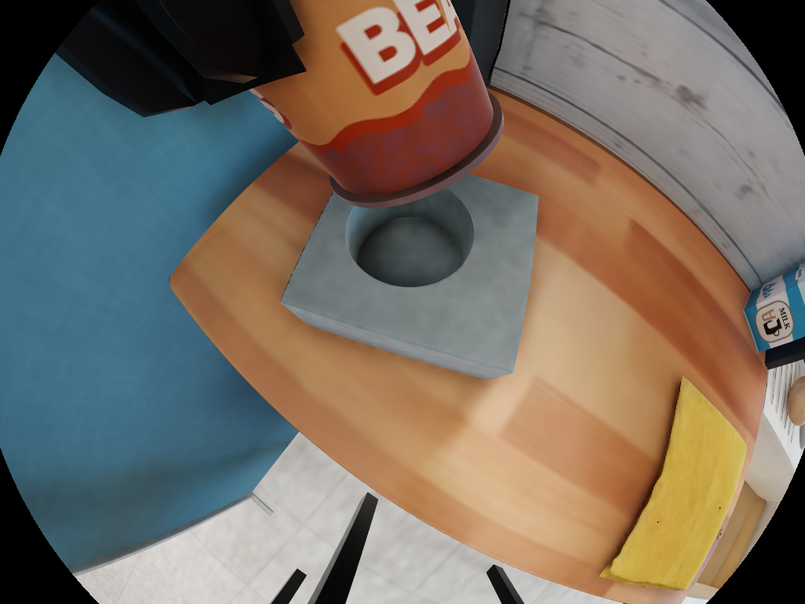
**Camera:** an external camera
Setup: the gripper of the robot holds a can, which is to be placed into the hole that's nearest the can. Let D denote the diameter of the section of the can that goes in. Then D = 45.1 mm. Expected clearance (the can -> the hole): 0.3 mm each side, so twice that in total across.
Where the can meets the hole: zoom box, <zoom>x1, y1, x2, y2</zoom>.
<zoom>210, 0, 660, 450</zoom>
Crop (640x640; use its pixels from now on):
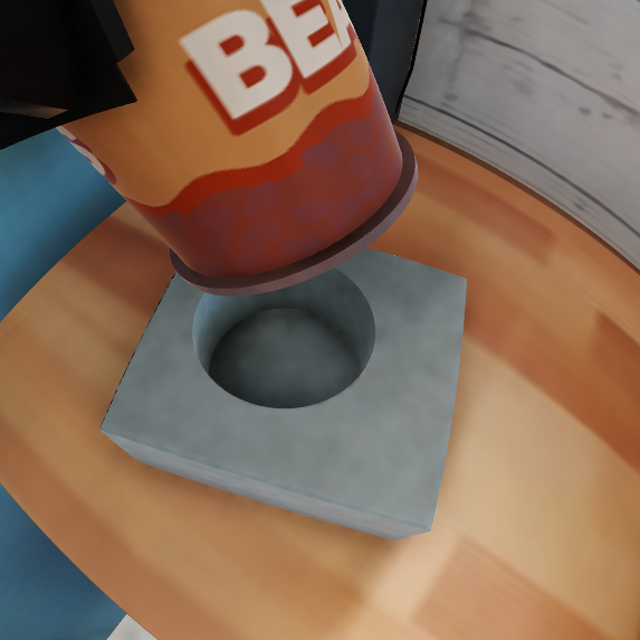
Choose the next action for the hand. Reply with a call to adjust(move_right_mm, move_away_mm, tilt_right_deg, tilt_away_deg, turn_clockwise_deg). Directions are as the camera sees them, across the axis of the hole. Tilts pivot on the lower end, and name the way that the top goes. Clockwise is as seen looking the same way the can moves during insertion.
adjust(-0.1, -0.5, 25, -5, 0)
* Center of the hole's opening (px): (283, 322)
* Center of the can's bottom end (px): (285, 194)
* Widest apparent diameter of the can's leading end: 262 px
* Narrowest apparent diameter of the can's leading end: 138 px
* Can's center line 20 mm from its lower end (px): (227, 100)
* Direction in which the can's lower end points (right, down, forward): [0.44, 0.37, 0.82]
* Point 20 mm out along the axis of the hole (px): (284, 270)
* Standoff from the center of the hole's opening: 40 mm
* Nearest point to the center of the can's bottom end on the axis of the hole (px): (284, 196)
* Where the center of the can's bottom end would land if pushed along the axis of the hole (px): (284, 321)
